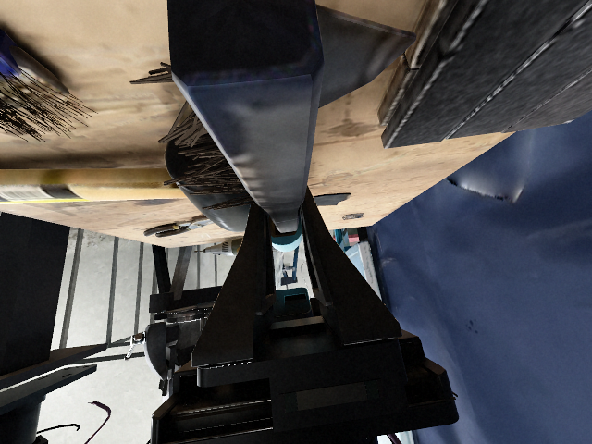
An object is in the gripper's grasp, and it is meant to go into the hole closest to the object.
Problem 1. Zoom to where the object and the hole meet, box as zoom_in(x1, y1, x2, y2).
zoom_in(230, 170, 330, 270)
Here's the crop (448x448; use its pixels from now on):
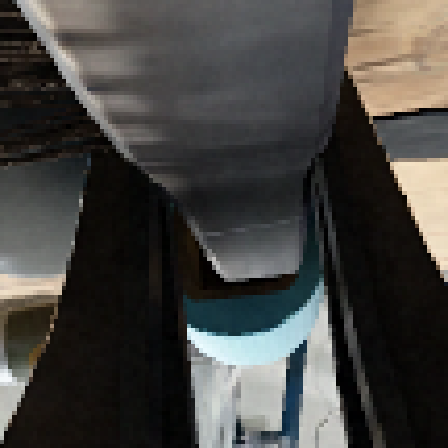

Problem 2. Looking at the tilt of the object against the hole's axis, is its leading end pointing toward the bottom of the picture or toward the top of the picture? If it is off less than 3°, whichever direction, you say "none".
Up

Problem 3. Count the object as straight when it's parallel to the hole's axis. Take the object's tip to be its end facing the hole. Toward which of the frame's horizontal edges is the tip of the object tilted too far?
Toward the top edge

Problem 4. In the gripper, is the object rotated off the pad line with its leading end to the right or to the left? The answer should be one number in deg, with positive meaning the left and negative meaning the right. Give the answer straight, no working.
0

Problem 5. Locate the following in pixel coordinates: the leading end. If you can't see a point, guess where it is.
(256, 239)

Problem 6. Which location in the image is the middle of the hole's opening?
(234, 243)

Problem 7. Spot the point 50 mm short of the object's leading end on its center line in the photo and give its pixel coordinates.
(246, 194)

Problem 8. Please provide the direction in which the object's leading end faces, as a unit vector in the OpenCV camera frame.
[-0.01, 0.17, 0.99]

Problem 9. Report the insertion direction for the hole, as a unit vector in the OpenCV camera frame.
[0.00, 0.25, 0.97]

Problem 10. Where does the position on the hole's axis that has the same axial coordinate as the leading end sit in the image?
(232, 237)

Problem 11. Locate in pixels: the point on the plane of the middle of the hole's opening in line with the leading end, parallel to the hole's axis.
(257, 245)
